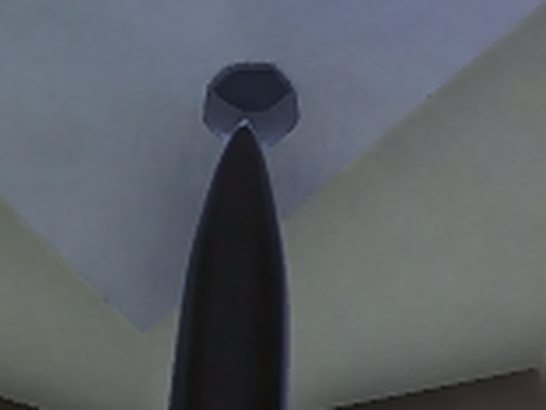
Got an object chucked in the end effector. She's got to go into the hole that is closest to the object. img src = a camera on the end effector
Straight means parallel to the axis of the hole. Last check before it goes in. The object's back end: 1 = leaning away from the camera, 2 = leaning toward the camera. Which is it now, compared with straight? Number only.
1
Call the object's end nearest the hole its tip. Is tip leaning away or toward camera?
toward
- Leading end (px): (245, 122)
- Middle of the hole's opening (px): (250, 106)
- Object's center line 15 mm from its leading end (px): (237, 253)
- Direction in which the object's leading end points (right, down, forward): [0.05, -0.65, 0.76]
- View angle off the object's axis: 44°
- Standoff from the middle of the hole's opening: 4.6 mm
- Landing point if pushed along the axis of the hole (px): (245, 103)
